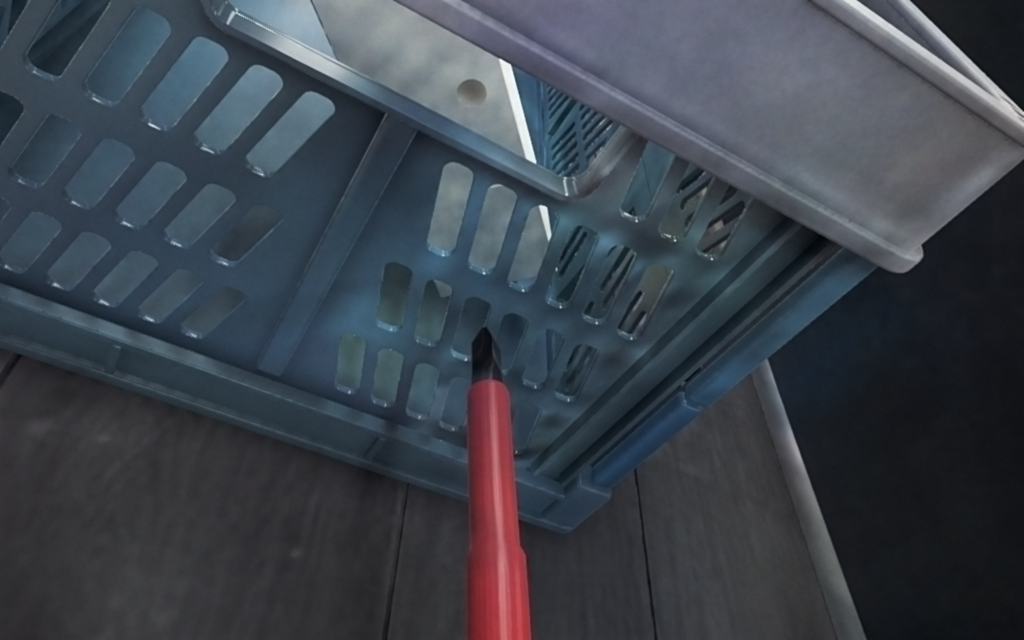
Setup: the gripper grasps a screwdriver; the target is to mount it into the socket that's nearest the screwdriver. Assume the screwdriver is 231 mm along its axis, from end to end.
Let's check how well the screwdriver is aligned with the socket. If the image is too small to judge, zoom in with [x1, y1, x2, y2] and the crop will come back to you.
[210, 0, 760, 550]
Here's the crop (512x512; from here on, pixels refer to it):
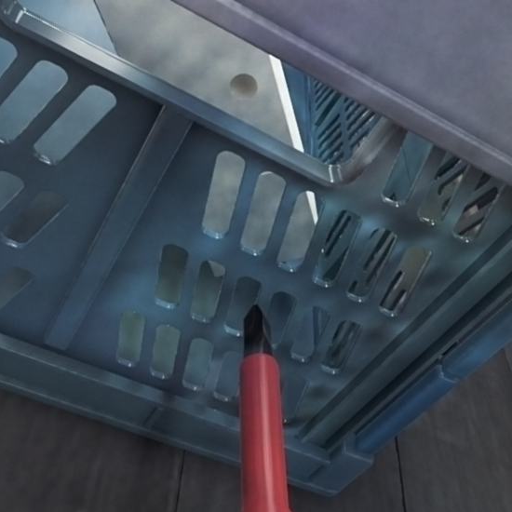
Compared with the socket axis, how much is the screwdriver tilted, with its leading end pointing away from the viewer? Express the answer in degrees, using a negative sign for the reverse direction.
0
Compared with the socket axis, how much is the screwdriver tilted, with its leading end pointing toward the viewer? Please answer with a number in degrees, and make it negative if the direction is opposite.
0
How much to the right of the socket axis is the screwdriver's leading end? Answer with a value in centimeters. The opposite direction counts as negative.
0.0
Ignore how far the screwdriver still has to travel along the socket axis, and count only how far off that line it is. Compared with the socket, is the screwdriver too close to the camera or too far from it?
Too far
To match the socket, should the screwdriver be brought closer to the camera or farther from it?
Closer
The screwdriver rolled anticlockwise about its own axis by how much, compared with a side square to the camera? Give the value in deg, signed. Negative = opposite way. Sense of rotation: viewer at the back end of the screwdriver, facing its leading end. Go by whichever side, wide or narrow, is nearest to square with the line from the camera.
21
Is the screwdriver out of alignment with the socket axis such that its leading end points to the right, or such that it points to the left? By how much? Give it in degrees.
1° right
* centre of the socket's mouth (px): (243, 87)
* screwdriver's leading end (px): (256, 305)
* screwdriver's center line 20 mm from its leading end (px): (259, 385)
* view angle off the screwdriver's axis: 47°
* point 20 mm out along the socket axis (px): (245, 125)
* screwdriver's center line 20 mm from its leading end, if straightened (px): (260, 384)
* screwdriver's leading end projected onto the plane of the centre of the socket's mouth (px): (243, 94)
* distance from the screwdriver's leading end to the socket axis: 0.2 cm
